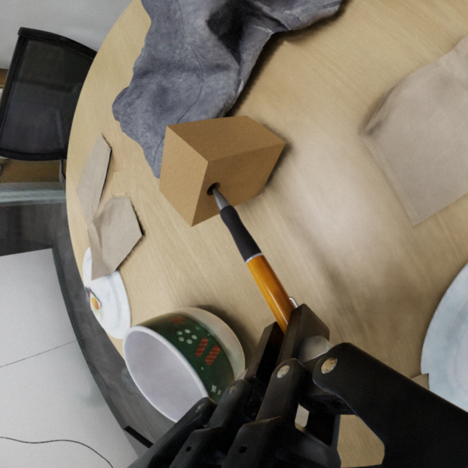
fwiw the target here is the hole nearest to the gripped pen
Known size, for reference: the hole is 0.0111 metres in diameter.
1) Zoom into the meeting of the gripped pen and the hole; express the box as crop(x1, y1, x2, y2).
crop(190, 150, 290, 250)
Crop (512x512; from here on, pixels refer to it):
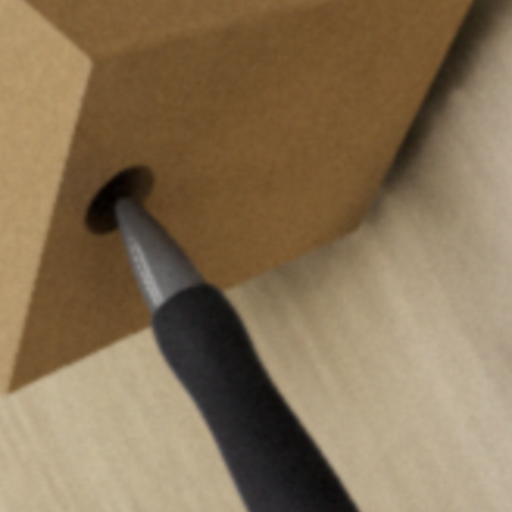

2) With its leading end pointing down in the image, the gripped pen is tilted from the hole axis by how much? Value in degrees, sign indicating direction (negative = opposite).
-12.6

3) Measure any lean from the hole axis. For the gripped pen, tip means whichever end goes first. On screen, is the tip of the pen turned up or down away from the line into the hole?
up

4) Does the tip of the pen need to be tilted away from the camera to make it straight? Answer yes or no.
no

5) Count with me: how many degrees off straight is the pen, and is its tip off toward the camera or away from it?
6.9 degrees, away from the camera.

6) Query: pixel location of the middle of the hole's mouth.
(120, 200)

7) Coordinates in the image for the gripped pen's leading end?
(123, 202)

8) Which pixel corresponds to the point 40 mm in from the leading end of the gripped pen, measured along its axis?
(274, 463)

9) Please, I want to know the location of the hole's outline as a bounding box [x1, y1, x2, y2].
[84, 165, 154, 234]

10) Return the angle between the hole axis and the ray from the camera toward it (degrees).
60.7°

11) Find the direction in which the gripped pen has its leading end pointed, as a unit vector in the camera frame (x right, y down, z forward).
[-0.45, -0.80, 0.40]

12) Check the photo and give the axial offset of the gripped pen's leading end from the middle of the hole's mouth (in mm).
0.4 mm

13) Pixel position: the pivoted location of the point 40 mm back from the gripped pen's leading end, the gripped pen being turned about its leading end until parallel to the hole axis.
(346, 422)

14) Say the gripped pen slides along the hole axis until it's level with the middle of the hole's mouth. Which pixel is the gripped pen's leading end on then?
(121, 200)
